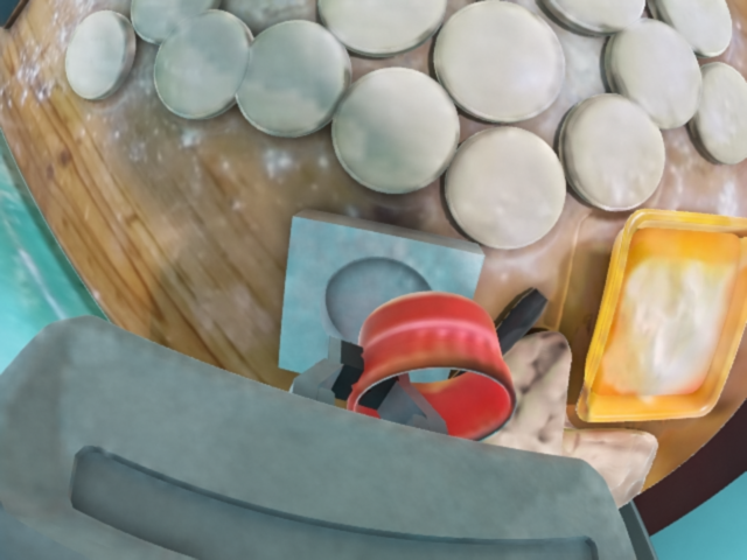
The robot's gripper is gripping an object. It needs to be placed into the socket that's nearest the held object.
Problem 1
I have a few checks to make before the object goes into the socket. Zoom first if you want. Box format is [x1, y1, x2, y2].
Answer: [220, 160, 560, 500]
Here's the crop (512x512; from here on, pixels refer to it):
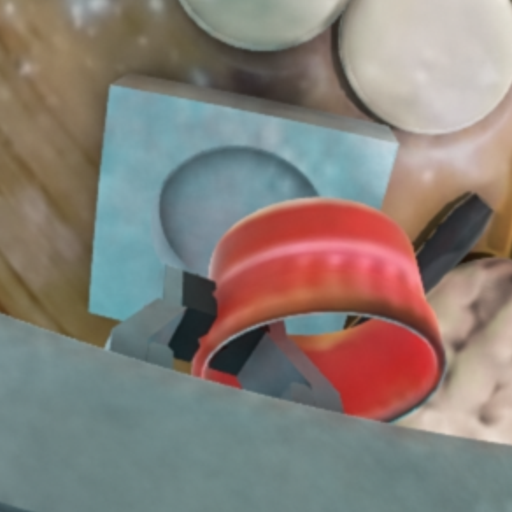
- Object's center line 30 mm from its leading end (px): [318, 354]
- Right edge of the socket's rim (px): [326, 241]
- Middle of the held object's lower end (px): [312, 276]
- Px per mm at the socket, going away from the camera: 2.3

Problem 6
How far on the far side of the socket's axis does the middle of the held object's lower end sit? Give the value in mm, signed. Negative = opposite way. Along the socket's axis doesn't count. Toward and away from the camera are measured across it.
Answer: -7.2

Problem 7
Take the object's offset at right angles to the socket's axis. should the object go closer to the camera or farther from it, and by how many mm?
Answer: farther from the camera, 7.2 mm
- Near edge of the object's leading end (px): [330, 197]

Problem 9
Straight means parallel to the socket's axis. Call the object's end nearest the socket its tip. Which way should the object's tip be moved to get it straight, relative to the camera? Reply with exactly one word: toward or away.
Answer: away

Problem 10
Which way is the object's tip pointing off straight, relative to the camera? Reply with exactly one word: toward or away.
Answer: toward
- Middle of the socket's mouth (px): [237, 231]

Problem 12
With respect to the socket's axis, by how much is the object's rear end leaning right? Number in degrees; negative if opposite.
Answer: 4.8

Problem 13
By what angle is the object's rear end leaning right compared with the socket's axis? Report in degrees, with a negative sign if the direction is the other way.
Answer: 4.8
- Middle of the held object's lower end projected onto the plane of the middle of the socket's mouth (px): [311, 222]
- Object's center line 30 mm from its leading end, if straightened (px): [314, 329]
